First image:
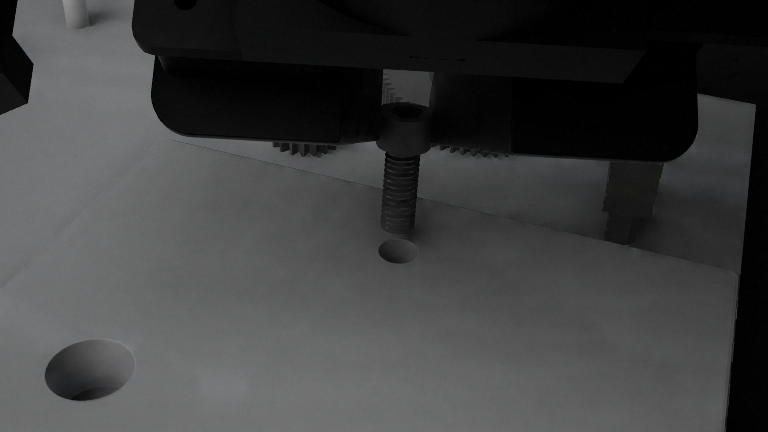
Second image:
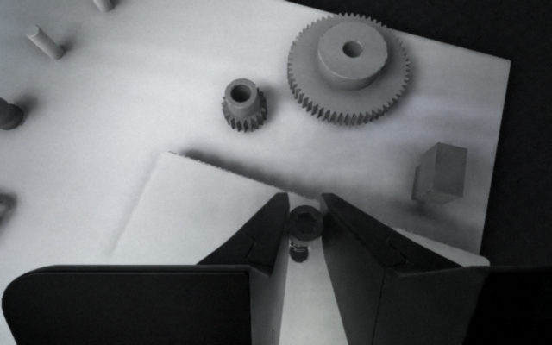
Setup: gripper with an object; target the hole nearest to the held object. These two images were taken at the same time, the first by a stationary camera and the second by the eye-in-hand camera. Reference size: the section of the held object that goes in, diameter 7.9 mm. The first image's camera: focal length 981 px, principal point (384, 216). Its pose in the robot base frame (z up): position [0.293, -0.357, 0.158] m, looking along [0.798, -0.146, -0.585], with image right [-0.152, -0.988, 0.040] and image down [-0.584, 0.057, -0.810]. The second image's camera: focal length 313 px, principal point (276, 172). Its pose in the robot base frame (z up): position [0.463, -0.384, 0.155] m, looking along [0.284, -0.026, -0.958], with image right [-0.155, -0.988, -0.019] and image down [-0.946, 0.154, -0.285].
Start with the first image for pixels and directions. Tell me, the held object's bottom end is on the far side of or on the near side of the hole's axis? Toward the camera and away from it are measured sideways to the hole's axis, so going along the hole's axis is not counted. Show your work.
Leading end at (397, 226), hole at (398, 250)
Gap along the axis ≈ 4.5 mm
Pushed straight in, it lands at (396, 241)
Its miss has a component of 8.9 px to the far side
Scale that way ≈ 2.63 px/mm
Offset = 8.9 / 2.63 = 3.4 mm
Answer: Far side

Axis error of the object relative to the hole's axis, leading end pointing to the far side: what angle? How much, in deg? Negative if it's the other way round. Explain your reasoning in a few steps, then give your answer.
Leading end at (397, 226)
20 mm back along its center line: (403, 146)
If it were straight, that would be at (401, 152)
The difference has a component of 7.3 px to the far side
At about 2.41 px/mm, that's 7.3 / 2.41 = 3.0 mm
Its back end leans asin(3.0 / 20) = 9° that way, so its leading end points to the near side
Answer: -9
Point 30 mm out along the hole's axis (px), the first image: (405, 139)
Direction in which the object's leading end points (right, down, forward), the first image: [-0.06, 0.89, 0.46]
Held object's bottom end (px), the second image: (299, 242)
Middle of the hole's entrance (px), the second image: (300, 251)
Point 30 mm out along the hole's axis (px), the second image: (305, 247)
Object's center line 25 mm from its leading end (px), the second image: (304, 225)
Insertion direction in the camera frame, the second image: [0.02, 0.28, 0.96]
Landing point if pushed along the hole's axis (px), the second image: (298, 242)

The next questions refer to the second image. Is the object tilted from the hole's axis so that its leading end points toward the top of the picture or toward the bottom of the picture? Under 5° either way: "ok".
Down

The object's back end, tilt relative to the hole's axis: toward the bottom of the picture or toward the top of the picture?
Up
